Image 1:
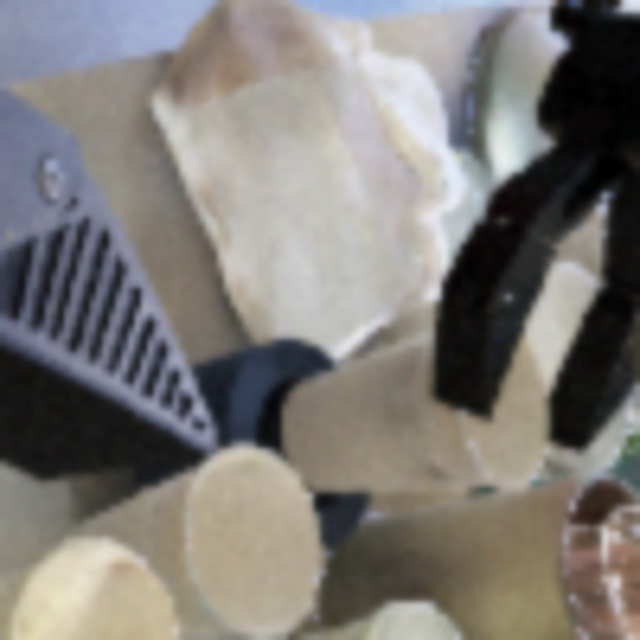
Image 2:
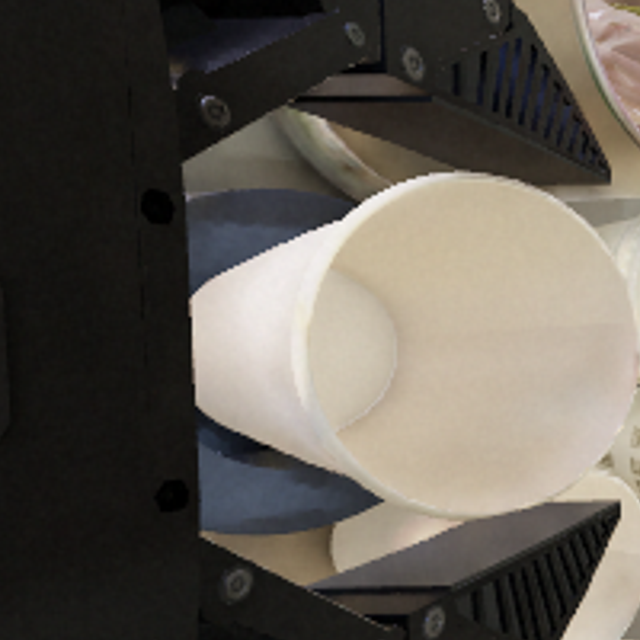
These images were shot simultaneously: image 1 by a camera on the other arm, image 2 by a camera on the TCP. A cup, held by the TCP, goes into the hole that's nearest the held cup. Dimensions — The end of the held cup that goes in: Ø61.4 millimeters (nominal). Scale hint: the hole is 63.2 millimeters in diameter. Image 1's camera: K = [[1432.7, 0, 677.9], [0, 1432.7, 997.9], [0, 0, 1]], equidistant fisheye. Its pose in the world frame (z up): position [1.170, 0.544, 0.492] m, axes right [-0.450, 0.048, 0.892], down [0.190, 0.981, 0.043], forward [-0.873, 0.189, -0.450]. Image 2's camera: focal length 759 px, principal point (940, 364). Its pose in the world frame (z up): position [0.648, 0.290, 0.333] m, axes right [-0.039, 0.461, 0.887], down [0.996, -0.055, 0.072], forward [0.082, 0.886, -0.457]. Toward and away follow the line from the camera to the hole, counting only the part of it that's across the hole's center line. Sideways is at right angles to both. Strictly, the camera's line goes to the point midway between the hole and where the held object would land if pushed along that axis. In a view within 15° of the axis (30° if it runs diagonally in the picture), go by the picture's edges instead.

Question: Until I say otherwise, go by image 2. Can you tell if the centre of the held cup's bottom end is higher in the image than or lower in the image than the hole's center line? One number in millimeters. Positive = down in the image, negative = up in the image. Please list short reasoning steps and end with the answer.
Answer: Leading end at (291, 349), hole at (304, 363)
Gap along the axis ≈ 2.8 mm
Pushed straight in, it lands at (286, 349)
Its miss has a component of 11.9 px up in the image
Scale that way ≈ 3.4 px/mm
Offset = 11.9 / 3.4 = 3.5 mm
Answer: -3.5
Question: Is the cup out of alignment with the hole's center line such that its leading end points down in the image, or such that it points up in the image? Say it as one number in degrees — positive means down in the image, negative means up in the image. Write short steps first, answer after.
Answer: Leading end at (291, 349)
50 mm back along its center line: (386, 348)
If it were straight, that would be at (386, 362)
The difference has a component of 13.0 px up in the image
At about 3.84 px/mm, that's 13.0 / 3.84 = 3.4 mm
Its back end leans asin(3.4 / 50) = 4° that way, so its leading end points down in the image
Answer: +4
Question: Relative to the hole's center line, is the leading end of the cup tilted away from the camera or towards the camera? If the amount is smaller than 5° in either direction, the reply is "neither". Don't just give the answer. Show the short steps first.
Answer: If it were straight, the cup would be seen about 22° from end-on
It's seen about 22° from end-on
Its back end leans 22 - 22 = 0°
Answer: neither
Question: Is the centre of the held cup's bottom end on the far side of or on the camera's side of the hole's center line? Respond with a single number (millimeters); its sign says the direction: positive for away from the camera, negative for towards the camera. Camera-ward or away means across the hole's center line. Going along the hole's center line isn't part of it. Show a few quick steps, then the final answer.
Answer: Image 2: leading end at (291, 349), hole at (304, 363)
Image 1: leading end at (315, 436), hole at (304, 444)
Let g be the gap along the axis, d the offset away from image 2's camera, and s the offset downward in image 2
s ≈ -3.5 mm
In image 2 it looks -3.5 mm out along the axis: 0.39 g + 0.92 d + 0.01 s = -3.5
In image 1 it looks 5.6 mm out along the axis: 0.77 g - 0.3 d - 0.57 s = 5.6
Solving: g = 2.8 mm, d = -4.9 mm
Answer: -4.9
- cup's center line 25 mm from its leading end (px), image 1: (360, 426)
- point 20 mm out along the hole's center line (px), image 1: (338, 436)
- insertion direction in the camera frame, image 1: [-0.89, -0.04, 0.45]
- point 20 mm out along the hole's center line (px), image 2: (339, 368)
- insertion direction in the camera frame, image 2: [-0.89, -0.07, 0.46]
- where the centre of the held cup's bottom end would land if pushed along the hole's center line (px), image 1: (310, 437)
